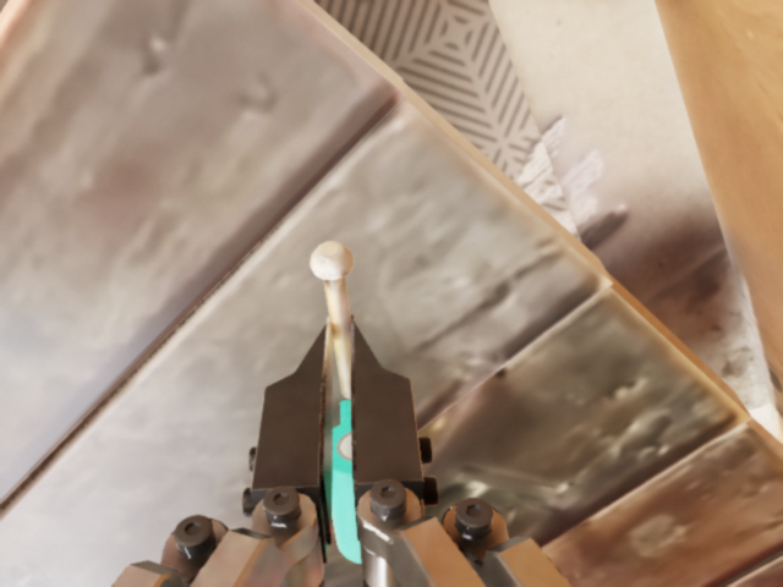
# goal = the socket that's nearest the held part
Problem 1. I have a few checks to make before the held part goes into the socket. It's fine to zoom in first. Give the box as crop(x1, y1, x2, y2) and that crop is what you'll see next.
crop(270, 250, 490, 470)
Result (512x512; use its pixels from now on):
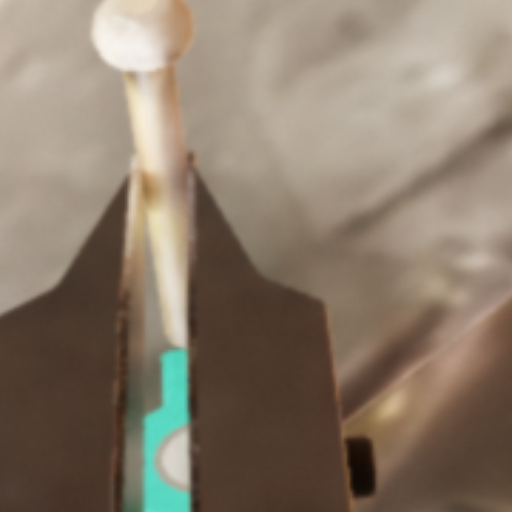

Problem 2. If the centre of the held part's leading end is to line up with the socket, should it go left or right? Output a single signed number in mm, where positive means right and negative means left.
-0.3

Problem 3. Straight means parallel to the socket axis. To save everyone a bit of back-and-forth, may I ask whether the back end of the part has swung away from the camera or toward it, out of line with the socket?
Toward
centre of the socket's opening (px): (202, 456)
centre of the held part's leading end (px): (187, 331)
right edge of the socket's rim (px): (242, 449)
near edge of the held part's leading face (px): (189, 349)
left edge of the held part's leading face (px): (165, 335)
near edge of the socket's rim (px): (206, 485)
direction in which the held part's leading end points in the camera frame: [0.04, 0.66, 0.75]
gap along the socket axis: 20.2 mm
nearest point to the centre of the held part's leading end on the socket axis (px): (184, 331)
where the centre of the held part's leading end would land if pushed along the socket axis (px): (204, 456)
